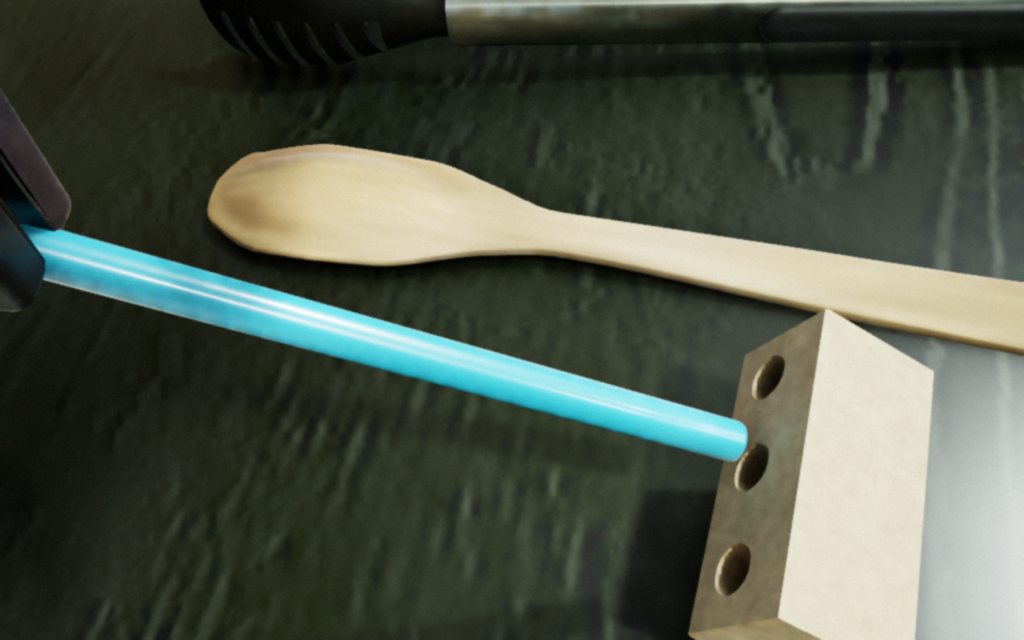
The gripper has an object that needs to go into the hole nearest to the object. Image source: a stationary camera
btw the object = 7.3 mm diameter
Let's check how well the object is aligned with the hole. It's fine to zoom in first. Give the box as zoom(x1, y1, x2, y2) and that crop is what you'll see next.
zoom(580, 350, 790, 560)
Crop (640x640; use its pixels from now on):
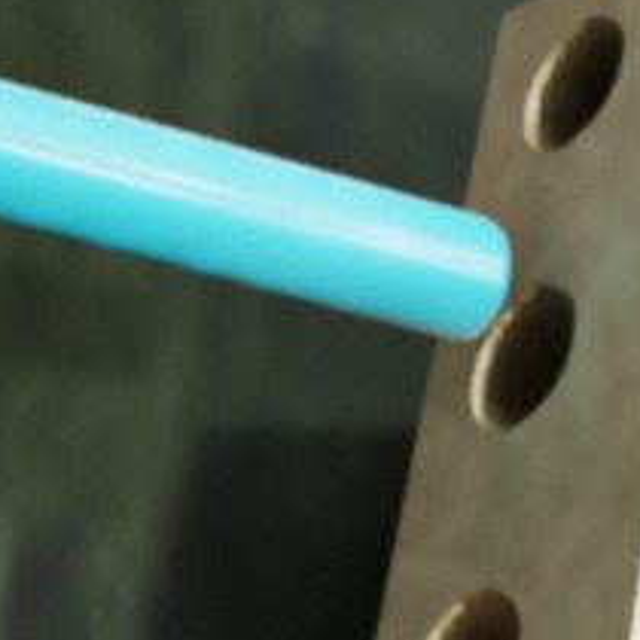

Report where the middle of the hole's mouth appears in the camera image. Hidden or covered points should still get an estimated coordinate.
(522, 357)

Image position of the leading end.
(481, 281)

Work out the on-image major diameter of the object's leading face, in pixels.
128 px

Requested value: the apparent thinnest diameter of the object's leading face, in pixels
71 px

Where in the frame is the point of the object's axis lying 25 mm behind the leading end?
(91, 174)

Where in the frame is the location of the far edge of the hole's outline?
(487, 337)

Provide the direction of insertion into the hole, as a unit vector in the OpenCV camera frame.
[0.86, 0.46, 0.21]

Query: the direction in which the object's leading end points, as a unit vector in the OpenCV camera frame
[0.92, 0.27, 0.30]

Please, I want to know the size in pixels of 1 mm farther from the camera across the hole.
9.1

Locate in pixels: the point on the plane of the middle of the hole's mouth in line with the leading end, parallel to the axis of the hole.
(522, 303)

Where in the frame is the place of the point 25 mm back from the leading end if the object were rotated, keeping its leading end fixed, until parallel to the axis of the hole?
(112, 83)

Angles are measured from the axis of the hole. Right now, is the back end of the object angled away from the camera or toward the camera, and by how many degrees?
Toward the camera, 5 degrees

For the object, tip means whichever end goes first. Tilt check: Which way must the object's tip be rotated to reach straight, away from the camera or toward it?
The tip must be rotated 5° toward the camera.

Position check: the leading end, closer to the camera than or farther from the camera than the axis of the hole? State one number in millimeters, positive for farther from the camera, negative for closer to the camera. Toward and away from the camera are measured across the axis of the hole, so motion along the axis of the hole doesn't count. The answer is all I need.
3

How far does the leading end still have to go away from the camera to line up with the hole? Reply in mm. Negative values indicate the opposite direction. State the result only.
-3

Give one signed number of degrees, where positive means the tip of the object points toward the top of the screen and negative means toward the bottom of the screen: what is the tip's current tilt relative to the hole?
11

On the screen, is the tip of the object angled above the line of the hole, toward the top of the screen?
Yes
